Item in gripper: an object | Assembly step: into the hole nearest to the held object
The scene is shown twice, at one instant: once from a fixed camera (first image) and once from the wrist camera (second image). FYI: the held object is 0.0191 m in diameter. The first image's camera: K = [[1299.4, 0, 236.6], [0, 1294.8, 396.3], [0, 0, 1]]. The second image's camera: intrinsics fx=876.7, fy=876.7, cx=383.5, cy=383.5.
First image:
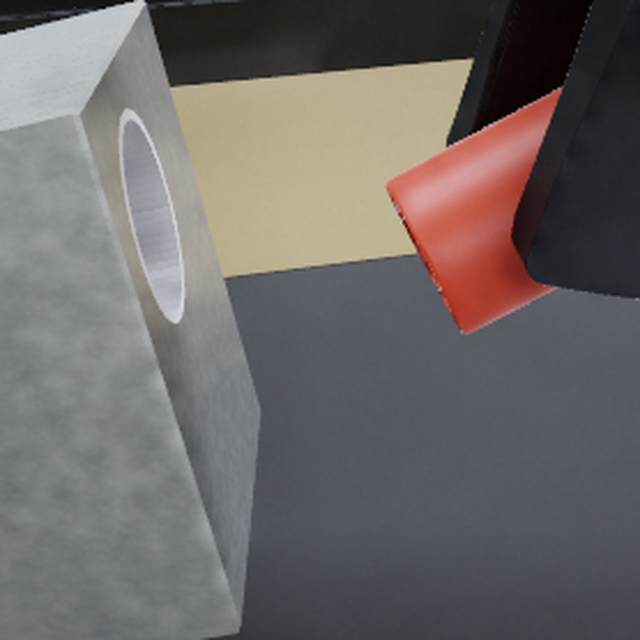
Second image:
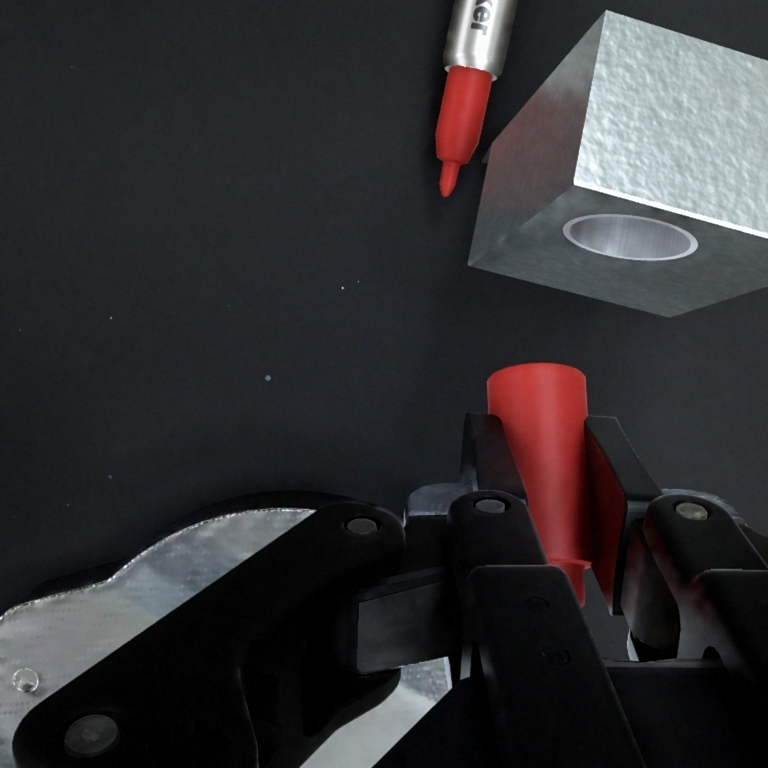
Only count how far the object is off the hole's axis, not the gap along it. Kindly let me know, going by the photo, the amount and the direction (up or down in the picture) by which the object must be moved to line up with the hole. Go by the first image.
Up, 11.2 mm
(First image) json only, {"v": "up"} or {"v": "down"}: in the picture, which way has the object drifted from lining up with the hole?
{"v": "down"}
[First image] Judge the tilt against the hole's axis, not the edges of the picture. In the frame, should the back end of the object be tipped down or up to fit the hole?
down
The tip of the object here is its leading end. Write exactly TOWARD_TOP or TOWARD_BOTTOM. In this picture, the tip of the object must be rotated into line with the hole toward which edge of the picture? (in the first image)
TOWARD_TOP
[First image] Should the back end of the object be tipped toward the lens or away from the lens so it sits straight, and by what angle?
Toward the lens, 3°
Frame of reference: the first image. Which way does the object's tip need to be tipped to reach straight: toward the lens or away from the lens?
Away from the lens, by 3°.
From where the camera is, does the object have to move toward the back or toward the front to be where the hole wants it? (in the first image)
back
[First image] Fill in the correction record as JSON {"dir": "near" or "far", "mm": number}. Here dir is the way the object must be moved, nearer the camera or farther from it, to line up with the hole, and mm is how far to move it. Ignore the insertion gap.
{"dir": "far", "mm": 7.1}
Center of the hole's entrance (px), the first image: [153, 217]
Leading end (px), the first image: [423, 259]
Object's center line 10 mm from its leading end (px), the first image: [506, 215]
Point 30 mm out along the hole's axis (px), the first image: [405, 160]
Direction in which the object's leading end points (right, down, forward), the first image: [-0.88, 0.46, 0.15]
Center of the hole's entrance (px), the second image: [628, 238]
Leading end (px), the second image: [535, 379]
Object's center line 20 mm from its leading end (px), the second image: [540, 478]
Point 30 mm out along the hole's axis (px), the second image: [602, 388]
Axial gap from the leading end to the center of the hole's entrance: 29.9 mm
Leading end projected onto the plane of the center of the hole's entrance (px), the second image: [562, 235]
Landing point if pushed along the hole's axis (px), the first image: [162, 314]
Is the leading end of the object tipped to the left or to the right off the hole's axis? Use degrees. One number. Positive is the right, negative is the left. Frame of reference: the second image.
-13
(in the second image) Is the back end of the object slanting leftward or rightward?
It slants rightward.
